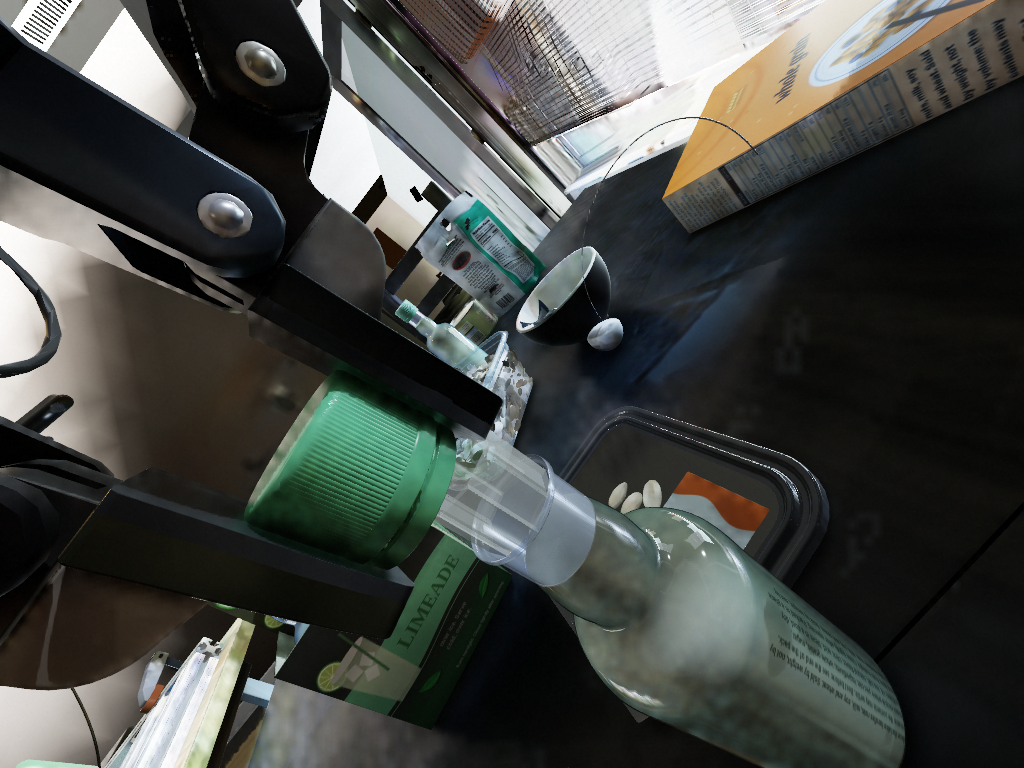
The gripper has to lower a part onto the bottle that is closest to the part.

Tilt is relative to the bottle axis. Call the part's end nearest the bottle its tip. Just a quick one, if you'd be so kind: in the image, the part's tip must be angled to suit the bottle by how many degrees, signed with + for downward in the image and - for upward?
+5.6°

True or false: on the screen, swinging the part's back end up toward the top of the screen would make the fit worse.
False

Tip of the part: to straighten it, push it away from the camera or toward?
Toward

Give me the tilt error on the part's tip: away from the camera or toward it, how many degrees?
Away from the camera, 3.6°

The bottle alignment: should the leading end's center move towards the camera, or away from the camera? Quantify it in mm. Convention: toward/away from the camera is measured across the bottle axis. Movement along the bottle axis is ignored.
7.6 mm away

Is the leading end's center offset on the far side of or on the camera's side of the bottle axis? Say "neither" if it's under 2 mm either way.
camera's side

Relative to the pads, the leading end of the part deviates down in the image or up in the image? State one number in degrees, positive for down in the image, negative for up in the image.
-0.2
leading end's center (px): (412, 492)
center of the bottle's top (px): (454, 469)
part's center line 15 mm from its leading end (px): (329, 456)
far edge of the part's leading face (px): (394, 478)
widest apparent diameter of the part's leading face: 157 px
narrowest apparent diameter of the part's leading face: 56 px
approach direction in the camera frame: [0.73, 0.58, 0.36]
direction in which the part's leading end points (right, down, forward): [0.75, 0.50, 0.44]
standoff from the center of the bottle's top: 7.3 mm
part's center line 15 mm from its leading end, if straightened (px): (334, 447)
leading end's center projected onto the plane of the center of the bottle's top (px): (446, 512)
